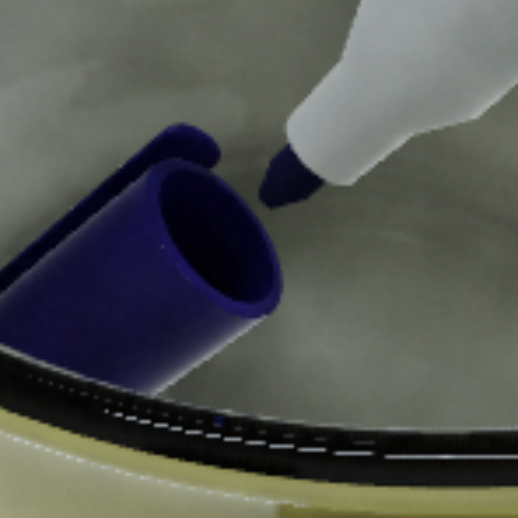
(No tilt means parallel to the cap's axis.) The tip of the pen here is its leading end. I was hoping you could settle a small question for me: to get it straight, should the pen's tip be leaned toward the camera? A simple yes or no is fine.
Yes
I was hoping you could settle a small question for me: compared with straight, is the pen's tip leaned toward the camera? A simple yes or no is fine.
No
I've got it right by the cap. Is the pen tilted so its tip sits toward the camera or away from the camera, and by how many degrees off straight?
Tip away from the camera, 5°
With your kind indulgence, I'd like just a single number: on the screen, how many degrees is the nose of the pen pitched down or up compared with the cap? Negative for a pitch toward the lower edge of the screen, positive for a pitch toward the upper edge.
-5°
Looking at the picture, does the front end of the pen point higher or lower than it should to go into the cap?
lower
